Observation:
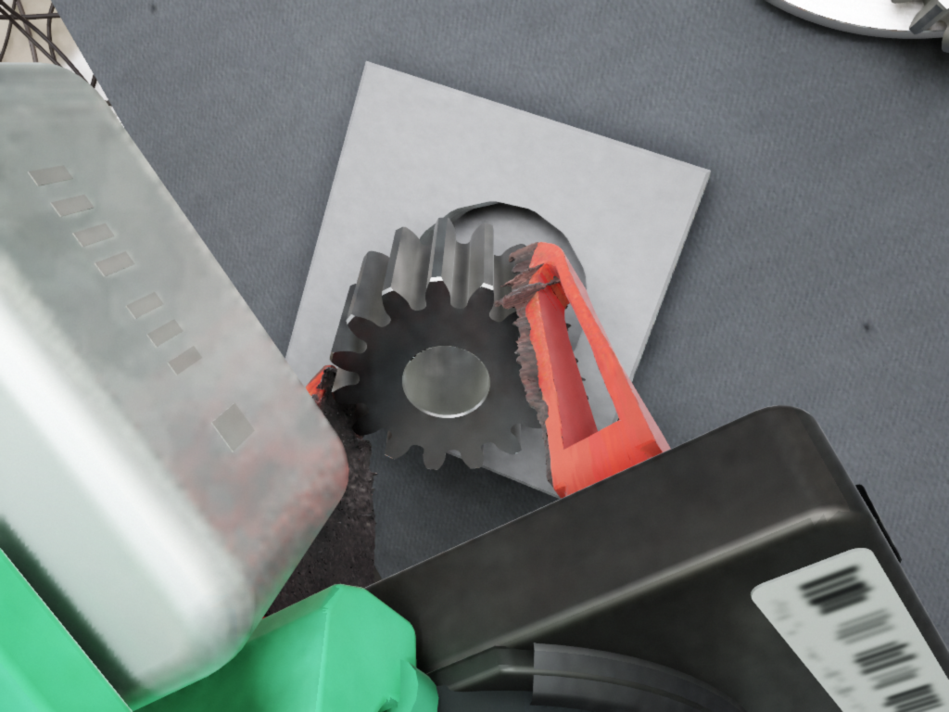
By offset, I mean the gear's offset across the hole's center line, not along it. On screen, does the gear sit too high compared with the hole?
Yes
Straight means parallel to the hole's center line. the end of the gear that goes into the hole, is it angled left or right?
left
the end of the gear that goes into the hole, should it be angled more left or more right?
right
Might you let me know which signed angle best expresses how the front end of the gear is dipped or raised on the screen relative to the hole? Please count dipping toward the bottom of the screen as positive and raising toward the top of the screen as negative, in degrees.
-24°
